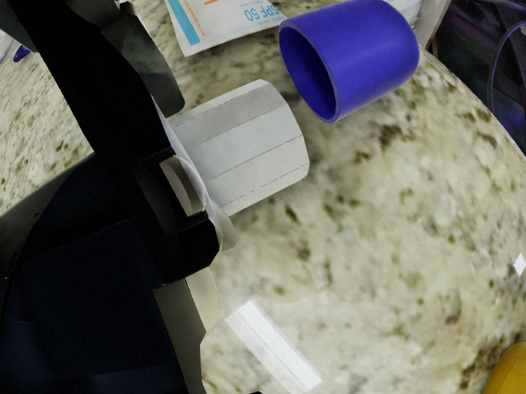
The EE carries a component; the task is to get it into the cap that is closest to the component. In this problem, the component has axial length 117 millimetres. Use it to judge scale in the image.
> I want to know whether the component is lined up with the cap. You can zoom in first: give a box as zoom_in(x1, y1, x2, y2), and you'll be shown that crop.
zoom_in(160, 0, 470, 310)
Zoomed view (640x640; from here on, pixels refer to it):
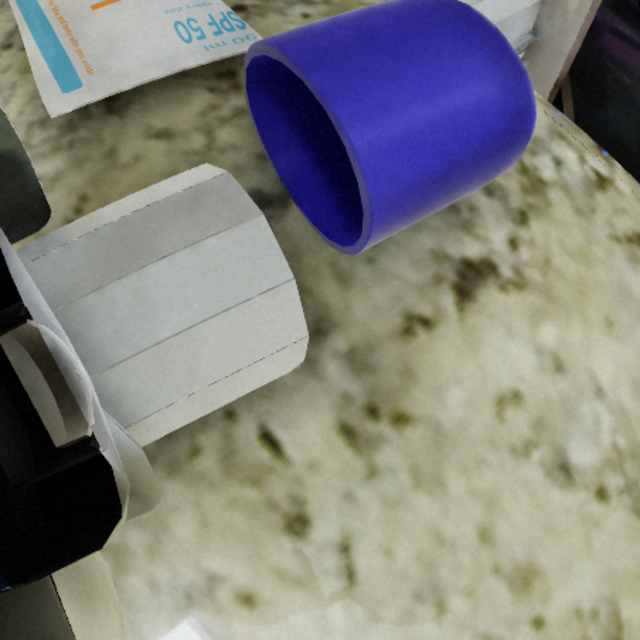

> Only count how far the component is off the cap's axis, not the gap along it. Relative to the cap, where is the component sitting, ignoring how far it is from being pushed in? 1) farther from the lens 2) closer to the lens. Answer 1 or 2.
2

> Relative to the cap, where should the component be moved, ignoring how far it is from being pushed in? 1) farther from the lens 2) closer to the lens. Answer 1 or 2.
1

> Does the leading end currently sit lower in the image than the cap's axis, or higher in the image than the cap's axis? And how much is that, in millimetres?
12 mm lower

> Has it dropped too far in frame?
Yes

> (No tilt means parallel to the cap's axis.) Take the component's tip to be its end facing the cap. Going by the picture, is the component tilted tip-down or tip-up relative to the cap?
tip-down

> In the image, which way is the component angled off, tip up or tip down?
Tip down

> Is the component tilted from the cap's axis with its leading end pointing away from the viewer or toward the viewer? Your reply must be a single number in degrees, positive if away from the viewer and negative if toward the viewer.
7
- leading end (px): (249, 266)
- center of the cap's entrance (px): (300, 152)
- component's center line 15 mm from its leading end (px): (156, 310)
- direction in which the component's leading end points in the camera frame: [0.89, -0.46, 0.09]
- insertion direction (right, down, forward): [0.88, -0.48, -0.04]
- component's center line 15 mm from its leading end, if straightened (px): (158, 315)
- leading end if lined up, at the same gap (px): (206, 197)
